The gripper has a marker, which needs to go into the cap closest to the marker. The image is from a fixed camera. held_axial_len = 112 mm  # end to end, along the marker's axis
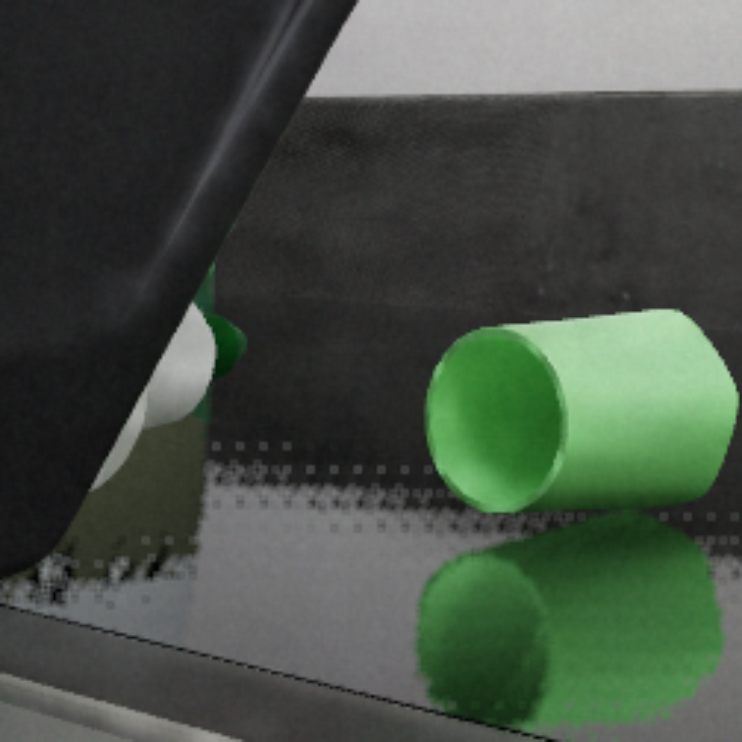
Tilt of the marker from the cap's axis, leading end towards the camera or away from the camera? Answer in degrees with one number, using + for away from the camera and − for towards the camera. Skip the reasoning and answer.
+12

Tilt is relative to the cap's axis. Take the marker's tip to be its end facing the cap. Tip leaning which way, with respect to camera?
Away from the camera.

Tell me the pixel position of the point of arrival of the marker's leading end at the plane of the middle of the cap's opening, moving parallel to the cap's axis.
[519, 339]

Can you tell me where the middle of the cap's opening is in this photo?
[494, 420]

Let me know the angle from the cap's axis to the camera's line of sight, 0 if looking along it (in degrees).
40°

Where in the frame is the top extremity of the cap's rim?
[490, 335]

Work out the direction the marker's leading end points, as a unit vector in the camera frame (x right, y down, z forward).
[0.48, -0.10, 0.87]

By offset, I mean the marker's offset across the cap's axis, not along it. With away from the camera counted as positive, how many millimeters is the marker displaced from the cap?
-3.0 mm

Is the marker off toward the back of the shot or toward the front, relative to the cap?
Toward the front

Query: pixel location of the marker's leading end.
[238, 343]
